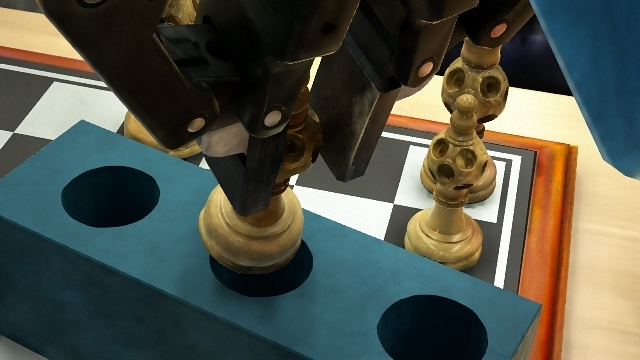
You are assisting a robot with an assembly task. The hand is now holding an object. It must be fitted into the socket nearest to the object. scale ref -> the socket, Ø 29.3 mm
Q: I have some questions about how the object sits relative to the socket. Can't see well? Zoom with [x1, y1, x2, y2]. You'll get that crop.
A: [140, 120, 370, 350]
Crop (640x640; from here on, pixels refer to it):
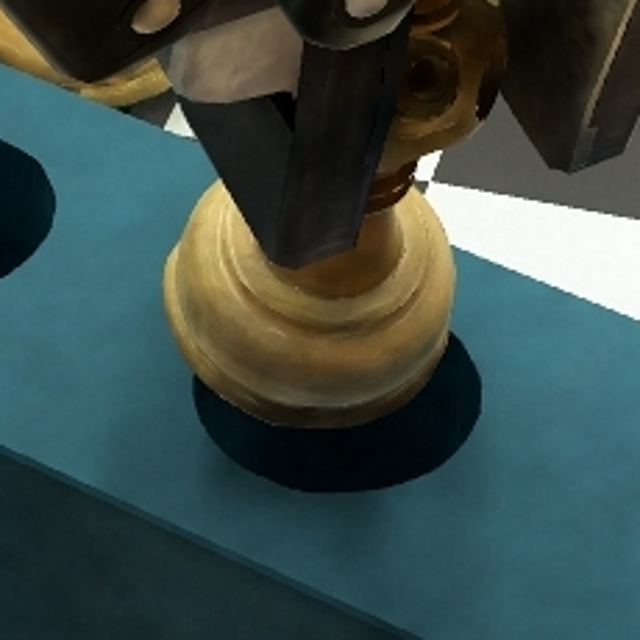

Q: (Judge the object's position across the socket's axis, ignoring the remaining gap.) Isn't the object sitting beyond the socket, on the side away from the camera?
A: No

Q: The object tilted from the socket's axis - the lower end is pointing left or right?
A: Left

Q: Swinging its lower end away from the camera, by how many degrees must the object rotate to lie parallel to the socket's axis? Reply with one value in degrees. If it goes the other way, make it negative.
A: -16

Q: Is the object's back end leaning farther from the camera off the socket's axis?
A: No

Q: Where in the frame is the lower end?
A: [306, 309]

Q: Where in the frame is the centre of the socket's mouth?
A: [338, 390]

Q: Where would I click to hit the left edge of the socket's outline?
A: [191, 389]

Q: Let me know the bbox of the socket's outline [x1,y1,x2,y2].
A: [192, 295, 481, 492]

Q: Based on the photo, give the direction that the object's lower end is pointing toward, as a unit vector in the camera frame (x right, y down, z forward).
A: [-0.20, 0.58, 0.79]

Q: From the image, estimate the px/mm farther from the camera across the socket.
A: 6.7

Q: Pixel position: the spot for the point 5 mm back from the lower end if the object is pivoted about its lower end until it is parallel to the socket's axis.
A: [306, 271]

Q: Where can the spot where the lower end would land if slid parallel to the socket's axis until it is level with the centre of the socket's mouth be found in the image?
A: [305, 403]
